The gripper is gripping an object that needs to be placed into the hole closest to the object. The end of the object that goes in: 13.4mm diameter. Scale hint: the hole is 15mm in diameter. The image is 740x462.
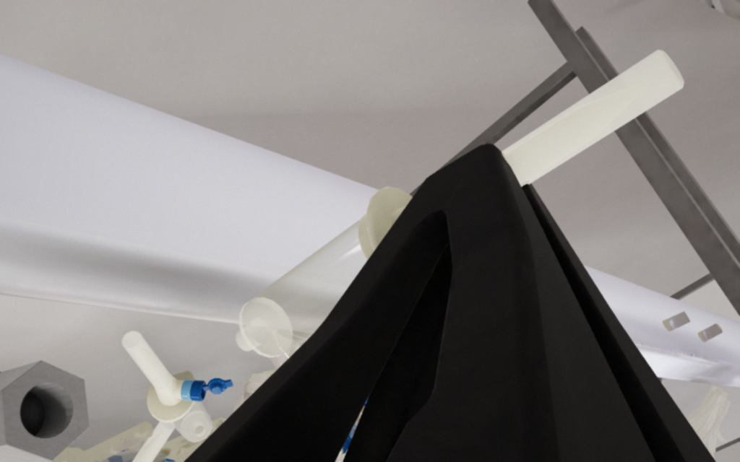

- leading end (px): (245, 340)
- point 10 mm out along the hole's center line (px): (67, 406)
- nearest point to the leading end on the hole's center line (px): (245, 368)
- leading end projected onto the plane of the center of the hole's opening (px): (49, 388)
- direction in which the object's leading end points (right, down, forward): [-0.69, 0.47, 0.56]
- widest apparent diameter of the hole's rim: 57 px
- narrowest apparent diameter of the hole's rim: 52 px

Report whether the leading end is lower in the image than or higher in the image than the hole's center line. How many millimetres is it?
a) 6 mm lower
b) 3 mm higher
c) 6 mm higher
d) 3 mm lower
c
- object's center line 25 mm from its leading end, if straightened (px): (334, 318)
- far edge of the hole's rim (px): (72, 403)
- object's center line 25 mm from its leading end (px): (321, 291)

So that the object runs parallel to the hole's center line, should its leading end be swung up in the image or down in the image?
up

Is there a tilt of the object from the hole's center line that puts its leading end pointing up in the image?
no

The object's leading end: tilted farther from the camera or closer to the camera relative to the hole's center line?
farther

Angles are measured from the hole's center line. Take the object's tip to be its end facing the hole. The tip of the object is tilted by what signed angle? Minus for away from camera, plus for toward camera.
-3°
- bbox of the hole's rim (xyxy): [19, 382, 73, 438]
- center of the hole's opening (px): (47, 410)
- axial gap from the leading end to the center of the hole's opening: 80 mm

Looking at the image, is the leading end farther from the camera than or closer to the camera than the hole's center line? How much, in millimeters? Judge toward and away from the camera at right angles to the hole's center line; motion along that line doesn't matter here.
2 mm farther
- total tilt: 13 degrees
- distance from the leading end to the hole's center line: 6 mm
